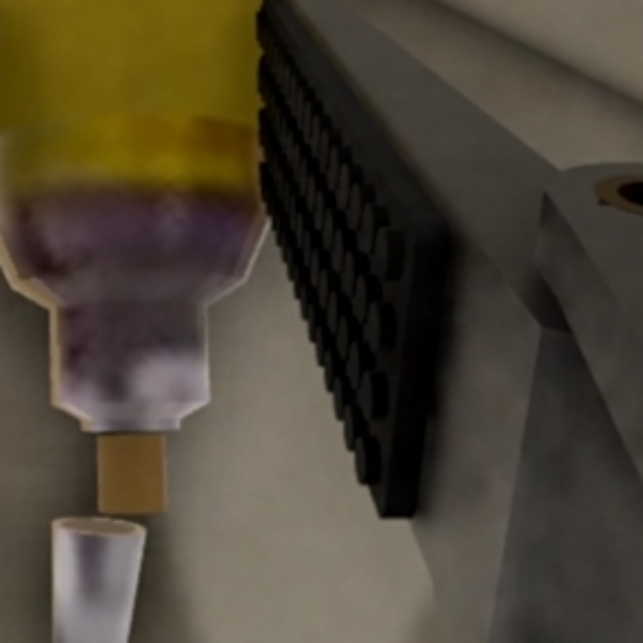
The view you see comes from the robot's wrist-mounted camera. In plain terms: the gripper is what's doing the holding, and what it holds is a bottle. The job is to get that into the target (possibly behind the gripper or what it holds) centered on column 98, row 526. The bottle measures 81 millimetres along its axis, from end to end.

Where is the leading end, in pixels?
(132, 510)

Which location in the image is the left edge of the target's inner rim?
(60, 523)

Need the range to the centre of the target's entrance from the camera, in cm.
13.5 cm

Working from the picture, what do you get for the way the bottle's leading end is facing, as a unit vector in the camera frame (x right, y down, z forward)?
[0.02, 0.99, -0.12]

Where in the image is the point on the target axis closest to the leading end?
(100, 501)

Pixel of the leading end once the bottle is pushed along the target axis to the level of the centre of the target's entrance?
(130, 536)

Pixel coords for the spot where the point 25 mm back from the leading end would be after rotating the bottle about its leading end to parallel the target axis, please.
(150, 284)

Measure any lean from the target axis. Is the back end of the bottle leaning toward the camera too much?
No

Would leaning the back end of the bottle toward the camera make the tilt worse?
No

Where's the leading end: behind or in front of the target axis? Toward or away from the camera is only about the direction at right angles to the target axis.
In front

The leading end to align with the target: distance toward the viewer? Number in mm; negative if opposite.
-4.3

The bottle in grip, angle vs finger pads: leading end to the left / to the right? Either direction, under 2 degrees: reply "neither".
neither

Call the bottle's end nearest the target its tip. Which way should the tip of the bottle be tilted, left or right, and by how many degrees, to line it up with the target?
Left, 6 degrees

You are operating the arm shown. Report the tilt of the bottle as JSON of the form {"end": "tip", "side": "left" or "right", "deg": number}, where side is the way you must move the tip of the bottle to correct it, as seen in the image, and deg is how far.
{"end": "tip", "side": "left", "deg": 6}
